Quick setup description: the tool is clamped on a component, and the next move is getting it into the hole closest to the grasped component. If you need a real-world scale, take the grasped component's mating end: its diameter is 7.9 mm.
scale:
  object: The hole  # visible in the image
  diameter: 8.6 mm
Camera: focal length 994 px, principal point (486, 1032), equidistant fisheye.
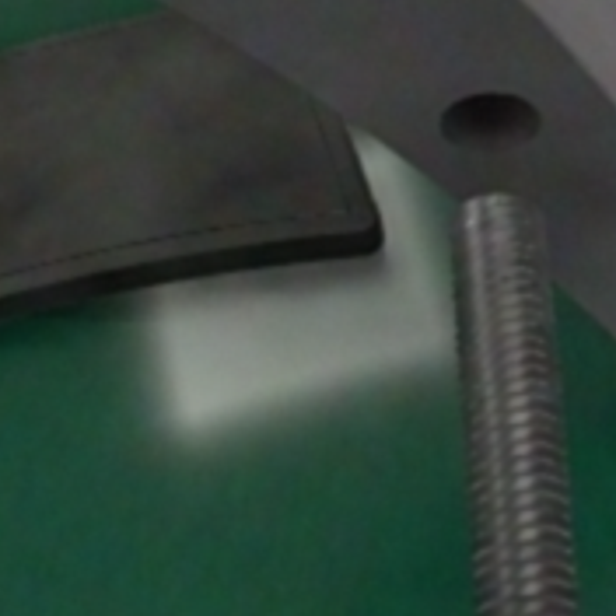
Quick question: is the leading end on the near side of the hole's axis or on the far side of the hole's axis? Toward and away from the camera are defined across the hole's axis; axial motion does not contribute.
far side

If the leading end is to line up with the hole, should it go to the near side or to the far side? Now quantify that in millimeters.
3.3 mm to the near side

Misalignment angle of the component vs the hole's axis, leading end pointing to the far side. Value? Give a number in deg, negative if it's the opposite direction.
3

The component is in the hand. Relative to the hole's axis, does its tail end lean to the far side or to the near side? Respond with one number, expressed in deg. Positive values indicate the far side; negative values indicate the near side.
-3

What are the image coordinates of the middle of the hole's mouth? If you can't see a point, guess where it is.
(490, 123)

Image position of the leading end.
(496, 222)

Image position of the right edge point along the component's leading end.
(544, 220)

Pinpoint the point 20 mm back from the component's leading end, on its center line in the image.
(511, 409)

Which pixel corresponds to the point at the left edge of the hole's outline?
(438, 127)

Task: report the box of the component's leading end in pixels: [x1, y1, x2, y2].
[448, 194, 544, 249]

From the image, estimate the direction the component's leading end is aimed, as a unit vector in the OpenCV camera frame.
[-0.06, -0.99, -0.12]

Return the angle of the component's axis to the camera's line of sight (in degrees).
50

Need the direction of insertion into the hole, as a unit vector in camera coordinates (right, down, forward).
[-0.05, -0.98, -0.18]
